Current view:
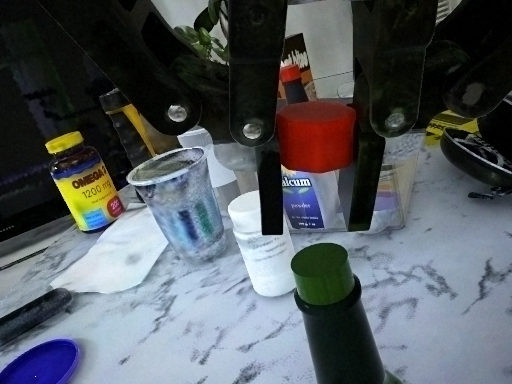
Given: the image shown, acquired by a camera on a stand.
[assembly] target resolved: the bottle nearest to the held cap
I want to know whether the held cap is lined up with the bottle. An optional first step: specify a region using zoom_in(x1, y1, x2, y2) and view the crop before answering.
zoom_in(240, 110, 500, 370)
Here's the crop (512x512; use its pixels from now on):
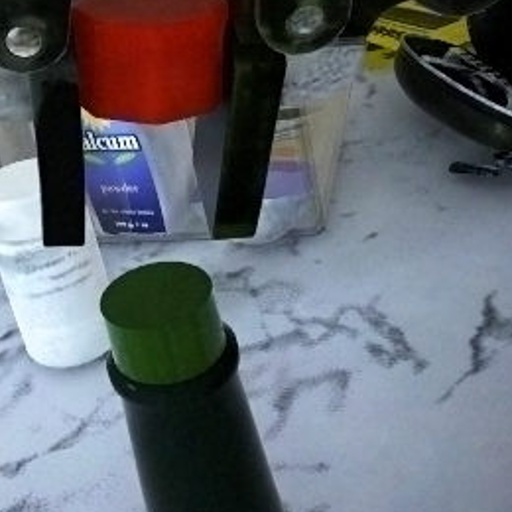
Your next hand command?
Swing the held cap's tail end 13° left and 3° away from the camera, pivoting on its leading end. Move the held cap 7.3 mm left and 1.2 mm away from the camera. Then push it straight on.
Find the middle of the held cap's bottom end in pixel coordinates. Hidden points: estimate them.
x=147, y=92
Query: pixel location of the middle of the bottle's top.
x=154, y=293
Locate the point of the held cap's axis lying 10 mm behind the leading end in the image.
x=147, y=31
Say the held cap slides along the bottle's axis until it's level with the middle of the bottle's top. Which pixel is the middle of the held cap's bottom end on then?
x=197, y=287
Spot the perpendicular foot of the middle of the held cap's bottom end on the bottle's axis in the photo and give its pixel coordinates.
x=101, y=102
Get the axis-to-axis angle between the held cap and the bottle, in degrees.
14°
